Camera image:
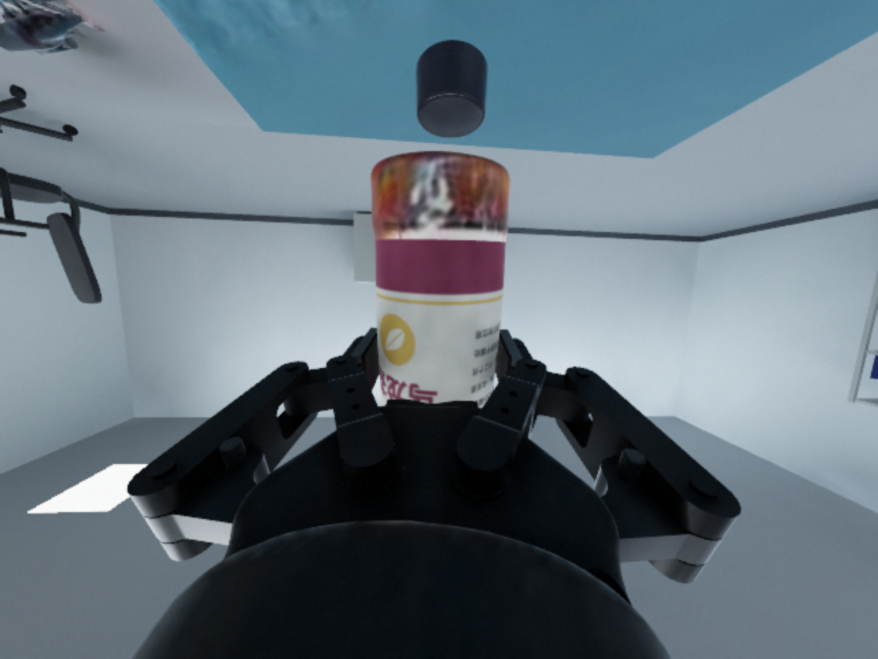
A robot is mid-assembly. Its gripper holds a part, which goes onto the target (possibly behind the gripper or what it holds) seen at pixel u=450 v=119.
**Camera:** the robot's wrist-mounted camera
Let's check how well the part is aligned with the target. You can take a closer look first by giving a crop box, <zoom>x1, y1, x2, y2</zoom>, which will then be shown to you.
<zoom>150, 50, 610, 510</zoom>
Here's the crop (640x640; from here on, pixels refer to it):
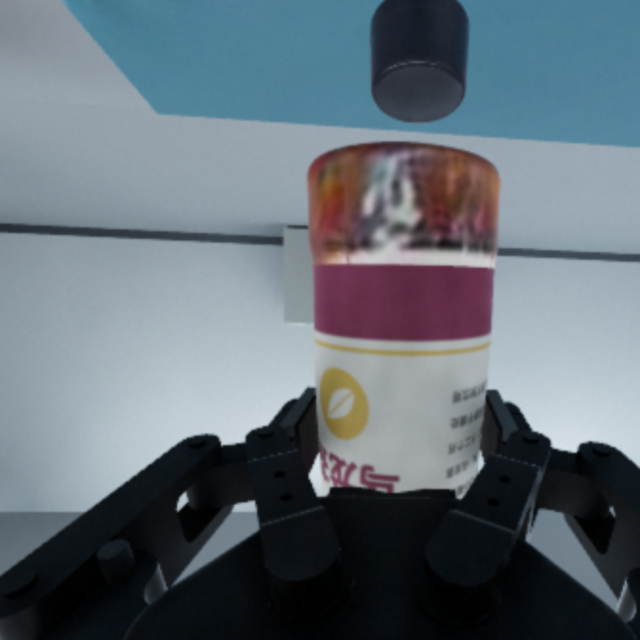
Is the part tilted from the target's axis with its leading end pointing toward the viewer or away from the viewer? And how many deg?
Toward, 10 degrees
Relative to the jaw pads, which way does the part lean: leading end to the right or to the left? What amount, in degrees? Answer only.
Right, 1 degree
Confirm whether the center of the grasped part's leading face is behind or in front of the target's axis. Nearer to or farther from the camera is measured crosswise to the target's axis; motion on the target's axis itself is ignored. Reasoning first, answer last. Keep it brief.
Leading end at [403, 168], target at [417, 98]
Gap along the axis ≈ 20.4 mm
Pushed straight on, it lands at [405, 100]
Its miss has a component of 3.3 px away from the viewer
Scale that way ≈ 2.05 px/mm
Offset = 3.3 / 2.05 = 1.6 mm
Final answer: Behind
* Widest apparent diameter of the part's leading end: 180 px
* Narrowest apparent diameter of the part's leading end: 54 px
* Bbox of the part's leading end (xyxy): [312, 134, 492, 188]
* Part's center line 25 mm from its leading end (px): [402, 248]
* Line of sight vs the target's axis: 59 degrees
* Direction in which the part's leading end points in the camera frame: [0.02, -0.96, -0.29]
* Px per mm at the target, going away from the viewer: 2.1
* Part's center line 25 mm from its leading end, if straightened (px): [401, 246]
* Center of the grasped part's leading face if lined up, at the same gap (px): [415, 166]
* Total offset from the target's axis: 4.3 mm
